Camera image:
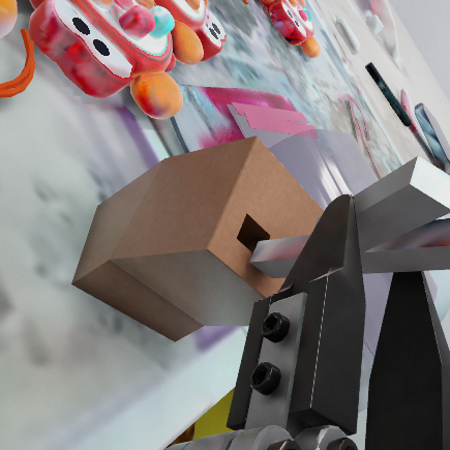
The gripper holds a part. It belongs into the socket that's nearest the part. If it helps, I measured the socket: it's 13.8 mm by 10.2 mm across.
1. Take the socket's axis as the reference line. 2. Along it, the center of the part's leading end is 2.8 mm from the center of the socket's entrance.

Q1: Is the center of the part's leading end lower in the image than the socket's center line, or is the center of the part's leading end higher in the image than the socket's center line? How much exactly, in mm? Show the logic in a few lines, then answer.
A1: Leading end at (265, 259), socket at (254, 237)
Gap along the axis ≈ 2.8 mm
Pushed straight in, it lands at (258, 260)
Its miss has a component of 23.6 px down in the image
Scale that way ≈ 2.98 px/mm
Offset = 23.6 / 2.98 = 7.9 mm
Answer: lower, 7.9 mm
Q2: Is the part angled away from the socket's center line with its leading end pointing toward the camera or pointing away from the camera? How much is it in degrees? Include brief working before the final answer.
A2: If it were straight, the part would be seen about 49° from end-on
It's seen about 41° from end-on
Its rear end leans 49 - 41 = 8° toward the camera, so its leading end points away from the camera
Answer: away, 8°
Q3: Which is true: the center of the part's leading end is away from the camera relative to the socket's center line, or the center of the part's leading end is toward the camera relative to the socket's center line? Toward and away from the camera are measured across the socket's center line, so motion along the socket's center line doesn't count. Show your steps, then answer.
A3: Leading end at (265, 259), socket at (254, 237)
Gap along the axis ≈ 2.8 mm
Pushed straight in, it lands at (258, 260)
Its miss has a component of 2.7 px away from the camera
Scale that way ≈ 1.99 px/mm
Offset = 2.7 / 1.99 = 1.4 mm
Answer: away
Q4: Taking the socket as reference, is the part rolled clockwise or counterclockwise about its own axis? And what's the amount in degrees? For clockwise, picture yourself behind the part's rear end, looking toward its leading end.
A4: counterclockwise, 1°
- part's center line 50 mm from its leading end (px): (385, 251)
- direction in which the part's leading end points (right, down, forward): [-0.73, 0.13, 0.67]
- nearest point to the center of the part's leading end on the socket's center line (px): (260, 236)
